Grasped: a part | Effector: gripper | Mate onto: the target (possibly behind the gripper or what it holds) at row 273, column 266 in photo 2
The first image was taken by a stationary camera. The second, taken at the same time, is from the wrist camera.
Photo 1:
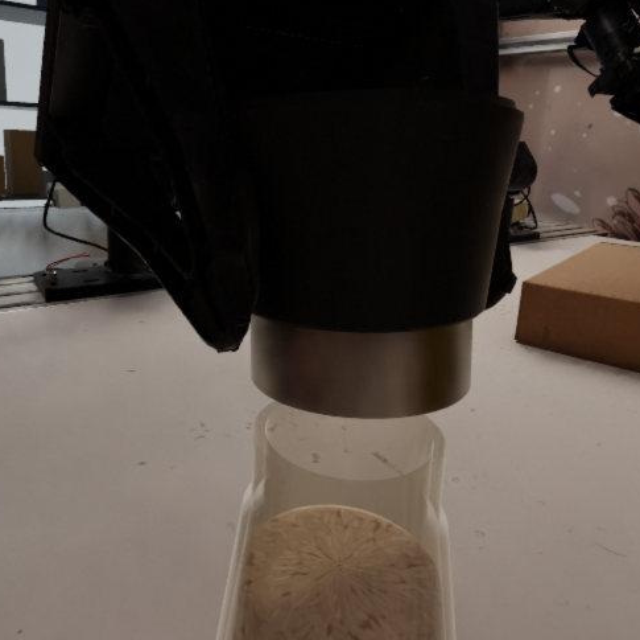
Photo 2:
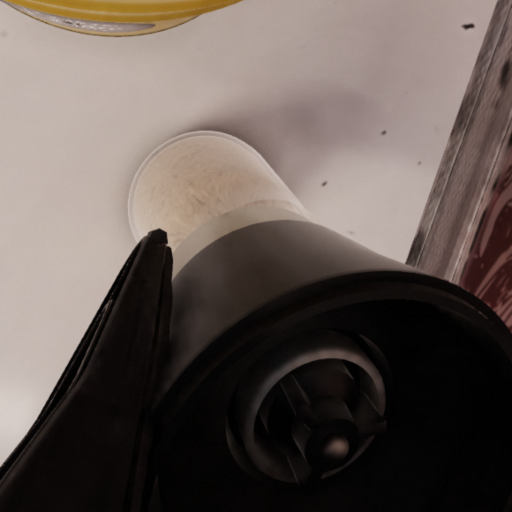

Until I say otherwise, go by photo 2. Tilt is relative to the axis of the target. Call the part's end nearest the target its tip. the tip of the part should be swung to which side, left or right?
left

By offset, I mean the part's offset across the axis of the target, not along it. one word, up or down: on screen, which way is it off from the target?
down

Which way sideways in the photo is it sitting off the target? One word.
left

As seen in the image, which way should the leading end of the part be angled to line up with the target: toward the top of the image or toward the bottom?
bottom
